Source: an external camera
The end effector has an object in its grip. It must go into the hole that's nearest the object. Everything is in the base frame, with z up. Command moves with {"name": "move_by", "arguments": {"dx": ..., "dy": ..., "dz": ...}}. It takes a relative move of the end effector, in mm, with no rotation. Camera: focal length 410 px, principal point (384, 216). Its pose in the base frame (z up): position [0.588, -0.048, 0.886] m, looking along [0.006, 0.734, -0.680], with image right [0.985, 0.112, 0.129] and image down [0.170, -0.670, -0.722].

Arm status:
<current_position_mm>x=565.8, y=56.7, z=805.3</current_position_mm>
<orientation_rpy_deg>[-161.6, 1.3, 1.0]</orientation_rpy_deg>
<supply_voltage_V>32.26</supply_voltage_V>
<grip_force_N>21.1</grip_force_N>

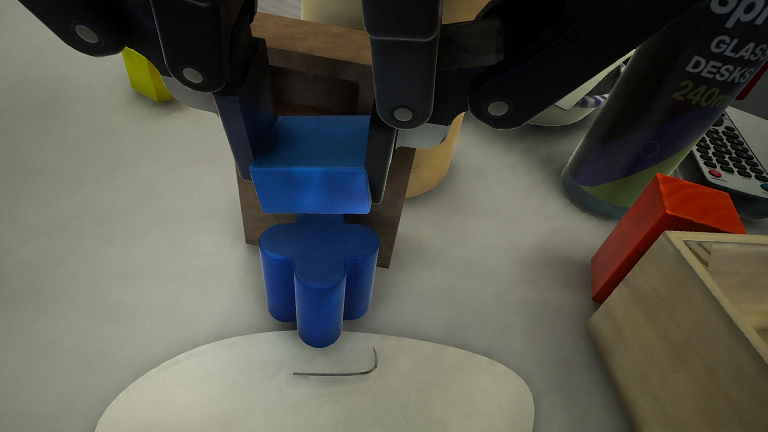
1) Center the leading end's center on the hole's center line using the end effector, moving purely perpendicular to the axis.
{"name": "move_by", "arguments": {"dx": -11.9, "dy": 0.0, "dz": 6.2}}
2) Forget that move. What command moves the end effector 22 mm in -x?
{"name": "move_by", "arguments": {"dx": -22.0, "dy": 0.0, "dz": 0.0}}
